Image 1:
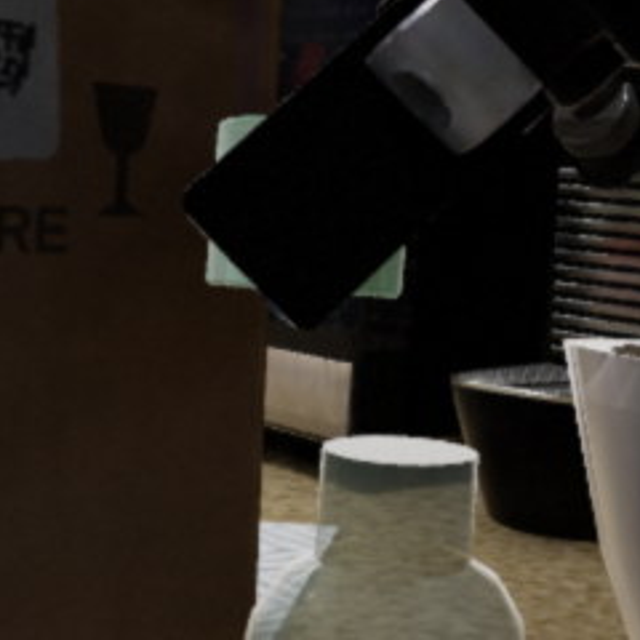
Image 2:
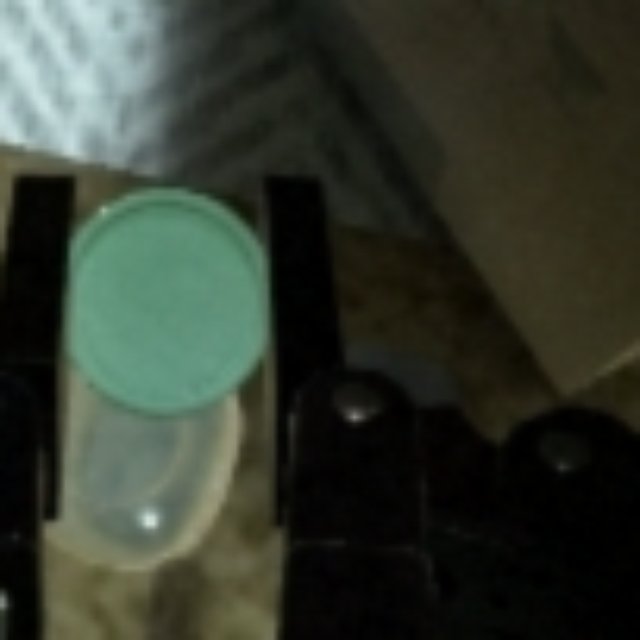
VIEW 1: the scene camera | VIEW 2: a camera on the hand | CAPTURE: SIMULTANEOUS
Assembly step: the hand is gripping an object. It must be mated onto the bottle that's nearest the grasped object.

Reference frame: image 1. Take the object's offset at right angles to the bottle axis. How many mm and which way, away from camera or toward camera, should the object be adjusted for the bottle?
6.8 mm toward the camera.
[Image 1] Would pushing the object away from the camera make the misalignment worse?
Yes
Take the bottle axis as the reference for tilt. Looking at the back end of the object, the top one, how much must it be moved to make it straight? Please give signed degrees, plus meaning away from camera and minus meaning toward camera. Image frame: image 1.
-4°
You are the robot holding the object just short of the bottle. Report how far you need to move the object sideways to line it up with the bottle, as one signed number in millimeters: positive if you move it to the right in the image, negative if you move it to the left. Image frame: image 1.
+13.3 mm
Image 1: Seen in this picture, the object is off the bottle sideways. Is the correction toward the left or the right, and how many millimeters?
Toward the right, 13.3 mm
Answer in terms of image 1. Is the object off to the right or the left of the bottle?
It's off to the left.
